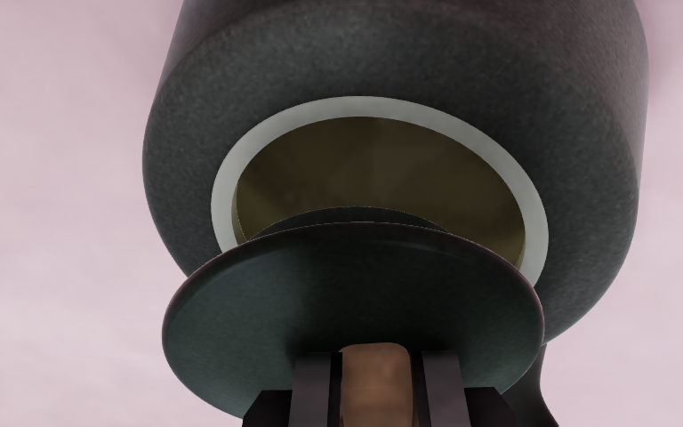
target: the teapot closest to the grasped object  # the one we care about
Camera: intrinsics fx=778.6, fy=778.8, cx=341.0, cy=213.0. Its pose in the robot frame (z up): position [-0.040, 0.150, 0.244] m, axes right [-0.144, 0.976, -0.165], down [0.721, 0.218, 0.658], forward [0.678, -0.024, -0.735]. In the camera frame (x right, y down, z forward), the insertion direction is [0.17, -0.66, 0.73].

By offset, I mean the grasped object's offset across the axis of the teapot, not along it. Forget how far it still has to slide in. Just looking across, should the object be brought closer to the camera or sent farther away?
closer
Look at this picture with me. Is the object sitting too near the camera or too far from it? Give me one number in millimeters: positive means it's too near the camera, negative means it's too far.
-5 mm
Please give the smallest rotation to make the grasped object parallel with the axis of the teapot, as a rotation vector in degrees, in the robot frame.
[12, -6, 0]
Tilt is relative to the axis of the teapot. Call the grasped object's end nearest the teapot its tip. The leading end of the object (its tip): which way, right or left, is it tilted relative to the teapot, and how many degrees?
Left, 11.7°
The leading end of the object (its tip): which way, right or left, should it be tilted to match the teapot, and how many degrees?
Right, 11.7°
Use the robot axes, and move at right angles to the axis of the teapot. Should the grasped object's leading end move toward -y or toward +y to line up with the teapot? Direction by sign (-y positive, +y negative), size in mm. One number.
-2
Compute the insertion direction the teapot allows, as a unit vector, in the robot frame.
[0.00, 0.00, -1.00]
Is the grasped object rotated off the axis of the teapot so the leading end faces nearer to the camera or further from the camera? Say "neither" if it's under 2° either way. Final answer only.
Nearer
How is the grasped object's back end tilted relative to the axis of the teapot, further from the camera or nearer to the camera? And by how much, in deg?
Further, 6.5°
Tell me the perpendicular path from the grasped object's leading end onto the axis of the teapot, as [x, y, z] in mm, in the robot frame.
[-4.9, 2.3, 0.0]
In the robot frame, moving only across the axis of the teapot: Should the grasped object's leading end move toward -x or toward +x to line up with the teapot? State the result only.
-x
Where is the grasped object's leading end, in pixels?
(350, 286)
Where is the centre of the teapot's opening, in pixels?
(374, 239)
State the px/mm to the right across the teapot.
5.8
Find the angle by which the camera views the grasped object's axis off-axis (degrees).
55.0°
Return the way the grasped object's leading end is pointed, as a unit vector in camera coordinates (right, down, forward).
[-0.02, -0.76, 0.65]
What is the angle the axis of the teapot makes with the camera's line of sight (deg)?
44.1°
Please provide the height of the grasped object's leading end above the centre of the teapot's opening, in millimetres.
7 mm
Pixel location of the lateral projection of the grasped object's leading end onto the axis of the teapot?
(368, 269)
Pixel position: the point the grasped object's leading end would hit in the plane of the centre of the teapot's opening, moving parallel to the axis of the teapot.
(357, 256)
